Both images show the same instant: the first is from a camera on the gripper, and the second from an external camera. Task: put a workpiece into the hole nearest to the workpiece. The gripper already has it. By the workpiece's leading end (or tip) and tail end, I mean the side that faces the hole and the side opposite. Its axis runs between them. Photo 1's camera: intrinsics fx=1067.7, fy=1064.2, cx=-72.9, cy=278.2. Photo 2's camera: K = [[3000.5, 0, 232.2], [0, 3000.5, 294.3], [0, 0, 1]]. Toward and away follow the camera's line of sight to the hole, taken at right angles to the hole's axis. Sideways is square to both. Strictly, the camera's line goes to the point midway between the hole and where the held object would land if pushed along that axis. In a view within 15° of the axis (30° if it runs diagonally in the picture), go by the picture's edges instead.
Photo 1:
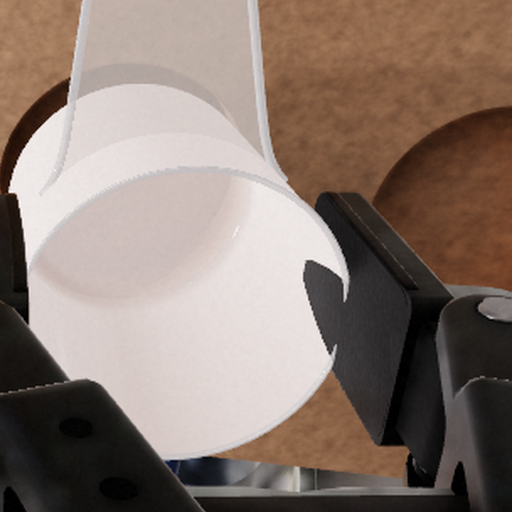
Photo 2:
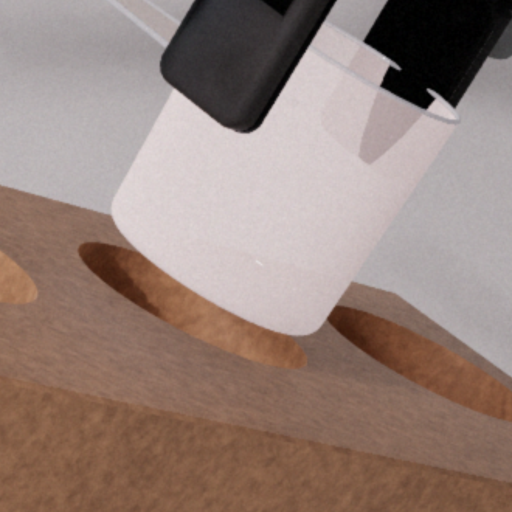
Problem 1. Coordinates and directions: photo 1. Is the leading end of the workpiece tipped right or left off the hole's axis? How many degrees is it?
left, 1°

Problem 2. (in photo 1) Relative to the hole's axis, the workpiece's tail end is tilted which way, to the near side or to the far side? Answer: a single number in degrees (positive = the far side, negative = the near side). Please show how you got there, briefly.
Leading end at (127, 196)
30 mm back along its center line: (157, 268)
If it were straight, that would be at (150, 258)
The difference has a component of 12.5 px to the far side
At about 5.8 px/mm, that's 12.5 / 5.8 = 2.2 mm
Its tail end leans asin(2.2 / 30) = 4° that way, so its leading end points to the near side
Final answer: 4
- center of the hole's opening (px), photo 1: (122, 186)
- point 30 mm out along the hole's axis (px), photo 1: (142, 244)
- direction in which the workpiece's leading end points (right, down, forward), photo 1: [0.01, -0.45, 0.89]
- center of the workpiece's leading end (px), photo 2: (209, 275)
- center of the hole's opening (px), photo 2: (193, 304)
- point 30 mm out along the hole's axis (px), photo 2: (267, 159)
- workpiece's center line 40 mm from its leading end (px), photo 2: (323, 88)
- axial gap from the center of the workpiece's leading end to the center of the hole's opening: 6.1 mm
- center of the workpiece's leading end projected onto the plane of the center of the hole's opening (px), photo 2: (194, 304)
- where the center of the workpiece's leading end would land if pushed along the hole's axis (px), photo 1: (123, 186)
